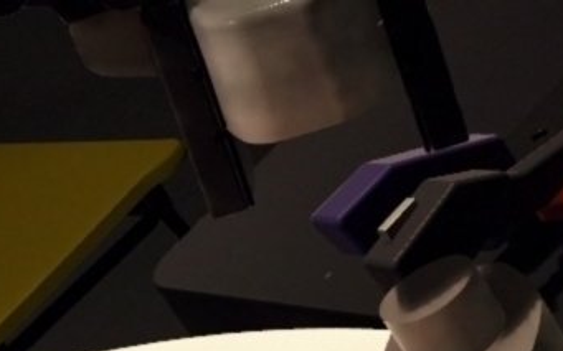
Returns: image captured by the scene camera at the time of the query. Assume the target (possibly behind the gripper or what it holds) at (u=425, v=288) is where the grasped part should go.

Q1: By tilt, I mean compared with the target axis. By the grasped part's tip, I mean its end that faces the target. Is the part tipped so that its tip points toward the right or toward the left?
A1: Its tip points toward the left.
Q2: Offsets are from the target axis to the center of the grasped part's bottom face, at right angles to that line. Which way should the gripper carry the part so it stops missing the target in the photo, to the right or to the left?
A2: It should carry it to the left.
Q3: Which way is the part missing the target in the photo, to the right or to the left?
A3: It's missing it to the right.
